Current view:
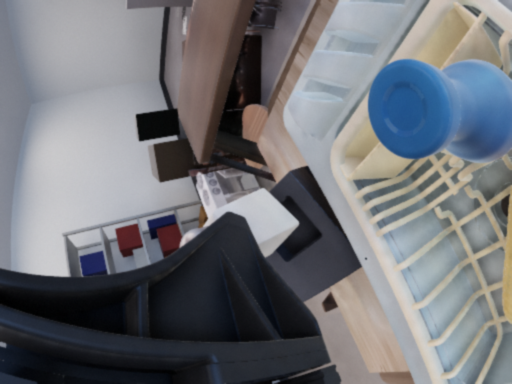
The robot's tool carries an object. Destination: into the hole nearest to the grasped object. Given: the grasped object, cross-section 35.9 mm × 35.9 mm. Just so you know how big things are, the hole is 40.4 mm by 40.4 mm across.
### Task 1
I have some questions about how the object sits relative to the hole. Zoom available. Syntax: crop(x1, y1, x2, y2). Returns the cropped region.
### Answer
crop(170, 120, 350, 300)
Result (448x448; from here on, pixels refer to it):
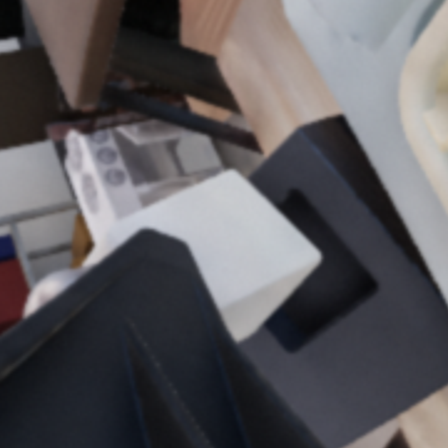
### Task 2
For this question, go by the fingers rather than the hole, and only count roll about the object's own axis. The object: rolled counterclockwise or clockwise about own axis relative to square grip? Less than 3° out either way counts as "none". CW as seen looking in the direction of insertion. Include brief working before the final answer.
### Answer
Across its leading end, its midline runs from [199, 210] to [285, 299]
Square in the fingers, that would run from [204, 205] to [280, 303]
So it's rolled about 7° counterclockwise
Answer: counterclockwise
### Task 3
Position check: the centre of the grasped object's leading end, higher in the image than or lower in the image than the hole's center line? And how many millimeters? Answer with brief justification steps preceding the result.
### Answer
Leading end at [241, 254], hole at [292, 274]
Gap along the axis ≈ 18.6 mm
Pushed straight in, it lands at [269, 236]
Its miss has a component of 34.0 px up in the image
Scale that way ≈ 3.06 px/mm
Offset = 34.0 / 3.06 = 11.1 mm
Answer: higher, 11.1 mm
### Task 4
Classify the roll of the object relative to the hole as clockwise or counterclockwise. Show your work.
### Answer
Across its leading end, its midline runs from [199, 210] to [285, 299]
Matched to the hole, that would run from [203, 205] to [281, 303]
So it's rolled about 7° counterclockwise
Answer: counterclockwise
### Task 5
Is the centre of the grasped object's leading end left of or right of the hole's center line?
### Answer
left
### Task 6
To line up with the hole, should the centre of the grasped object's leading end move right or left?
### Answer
right
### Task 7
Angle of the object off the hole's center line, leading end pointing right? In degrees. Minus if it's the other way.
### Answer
+1
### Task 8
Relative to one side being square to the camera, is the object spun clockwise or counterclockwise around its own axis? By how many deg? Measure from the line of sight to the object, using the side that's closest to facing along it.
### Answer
counterclockwise, 19°
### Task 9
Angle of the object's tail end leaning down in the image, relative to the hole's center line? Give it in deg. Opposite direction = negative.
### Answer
-3
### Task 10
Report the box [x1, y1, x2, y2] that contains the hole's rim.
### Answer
[211, 184, 382, 356]
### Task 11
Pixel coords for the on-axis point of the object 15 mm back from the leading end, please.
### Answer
[215, 267]
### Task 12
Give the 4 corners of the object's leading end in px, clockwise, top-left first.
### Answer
[233, 165], [326, 256], [249, 337], [167, 251]
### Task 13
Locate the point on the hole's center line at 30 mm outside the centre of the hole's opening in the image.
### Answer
[249, 309]
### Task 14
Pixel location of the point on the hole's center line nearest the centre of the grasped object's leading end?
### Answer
[267, 295]
